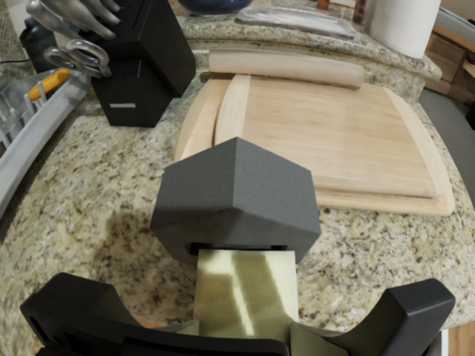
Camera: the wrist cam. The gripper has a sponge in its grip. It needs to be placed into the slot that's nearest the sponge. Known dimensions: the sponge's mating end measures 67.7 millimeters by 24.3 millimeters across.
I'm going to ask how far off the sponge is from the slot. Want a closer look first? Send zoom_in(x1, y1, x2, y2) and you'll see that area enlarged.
zoom_in(120, 106, 370, 356)
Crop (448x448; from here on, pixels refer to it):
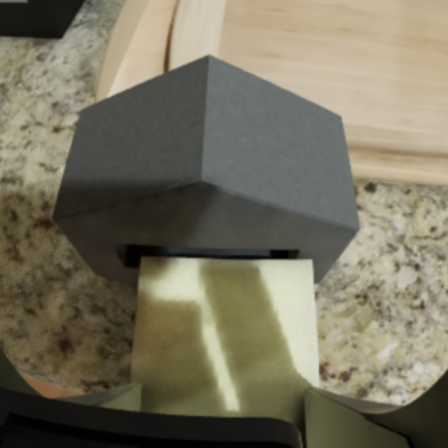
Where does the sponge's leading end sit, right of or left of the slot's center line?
right
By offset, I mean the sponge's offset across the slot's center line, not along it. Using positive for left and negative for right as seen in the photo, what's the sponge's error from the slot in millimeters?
-8.6 mm
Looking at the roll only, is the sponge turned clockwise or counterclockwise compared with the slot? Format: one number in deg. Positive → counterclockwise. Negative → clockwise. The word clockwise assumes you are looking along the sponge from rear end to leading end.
0
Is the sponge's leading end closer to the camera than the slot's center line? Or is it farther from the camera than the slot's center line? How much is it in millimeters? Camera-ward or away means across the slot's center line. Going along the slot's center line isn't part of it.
4.7 mm farther
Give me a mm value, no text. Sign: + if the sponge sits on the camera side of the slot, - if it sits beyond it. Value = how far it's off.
-4.7
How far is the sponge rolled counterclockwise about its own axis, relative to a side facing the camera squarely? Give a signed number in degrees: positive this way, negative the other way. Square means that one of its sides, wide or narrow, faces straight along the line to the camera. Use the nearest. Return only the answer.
-1
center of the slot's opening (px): x=205, y=261
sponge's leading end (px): x=226, y=267
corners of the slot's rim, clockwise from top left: x=110, y=242, x=301, y=249, x=289, y=273, x=124, y=267
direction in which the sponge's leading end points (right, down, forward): [0.04, -0.79, 0.61]
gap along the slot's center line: 1.0 mm
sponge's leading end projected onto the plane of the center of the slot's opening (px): x=226, y=265
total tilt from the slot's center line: 1 degree
